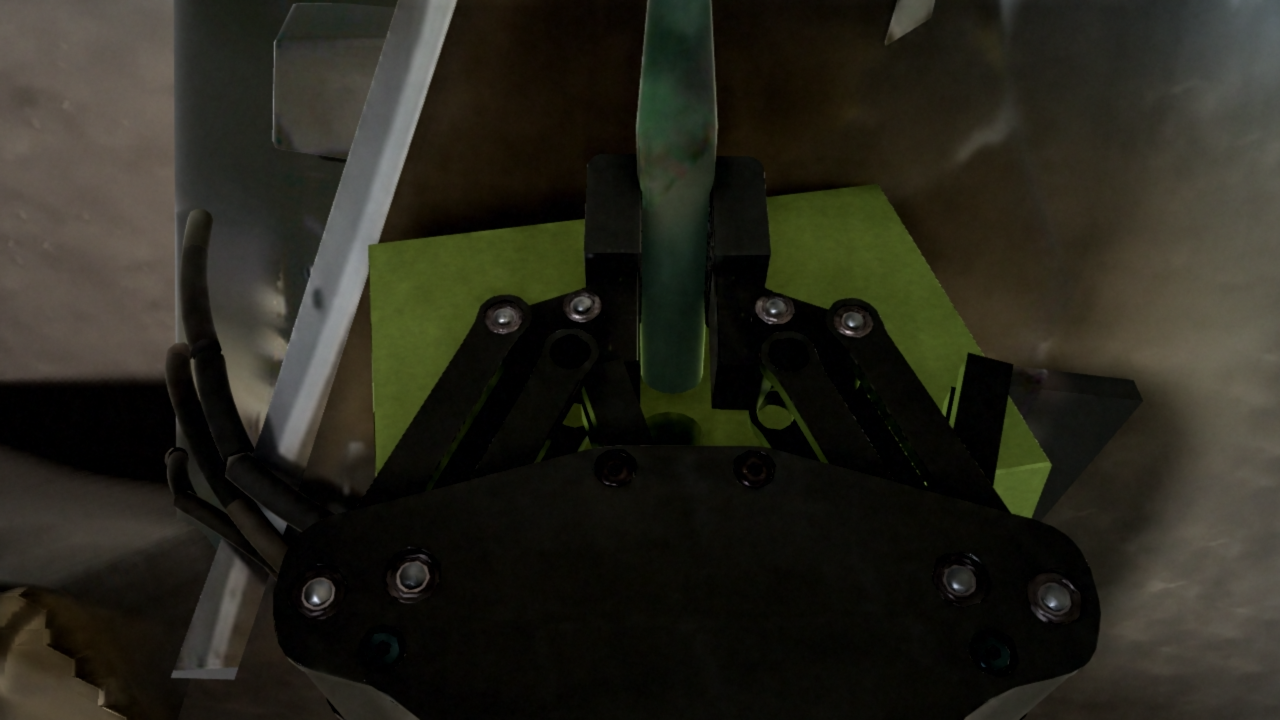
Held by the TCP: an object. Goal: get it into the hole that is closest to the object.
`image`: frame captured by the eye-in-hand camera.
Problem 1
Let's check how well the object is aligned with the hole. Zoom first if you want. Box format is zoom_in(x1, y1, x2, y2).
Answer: zoom_in(460, 180, 850, 570)
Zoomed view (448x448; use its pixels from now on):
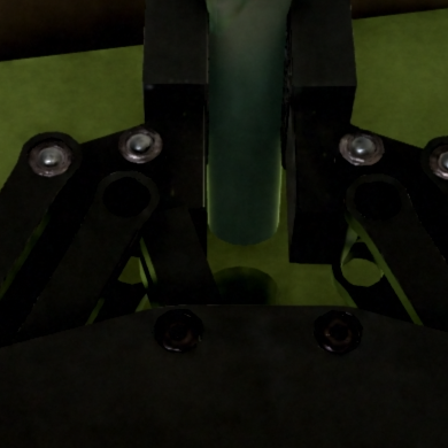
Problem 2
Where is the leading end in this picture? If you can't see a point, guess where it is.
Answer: [243, 228]
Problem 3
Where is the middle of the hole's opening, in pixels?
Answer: [240, 294]
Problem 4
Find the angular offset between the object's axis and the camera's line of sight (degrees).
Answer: 51°
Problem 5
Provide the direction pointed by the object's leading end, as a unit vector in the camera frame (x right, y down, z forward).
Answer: [0.00, 0.78, 0.62]
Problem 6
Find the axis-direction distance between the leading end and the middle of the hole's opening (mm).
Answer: 13.1 mm
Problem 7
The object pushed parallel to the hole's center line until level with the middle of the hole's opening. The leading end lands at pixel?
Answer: [241, 290]
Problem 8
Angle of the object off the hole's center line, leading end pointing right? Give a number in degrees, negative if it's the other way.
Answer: 0
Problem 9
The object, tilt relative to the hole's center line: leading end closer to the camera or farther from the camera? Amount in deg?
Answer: closer, 5°
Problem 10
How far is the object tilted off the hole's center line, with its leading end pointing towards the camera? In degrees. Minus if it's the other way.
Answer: 5
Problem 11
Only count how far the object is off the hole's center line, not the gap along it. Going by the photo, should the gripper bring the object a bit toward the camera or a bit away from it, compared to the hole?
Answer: A bit toward the camera, 0.7 mm.
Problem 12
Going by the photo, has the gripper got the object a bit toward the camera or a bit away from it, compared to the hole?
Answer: A bit away from the camera, 0.7 mm.
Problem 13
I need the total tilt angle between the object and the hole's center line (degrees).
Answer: 5°
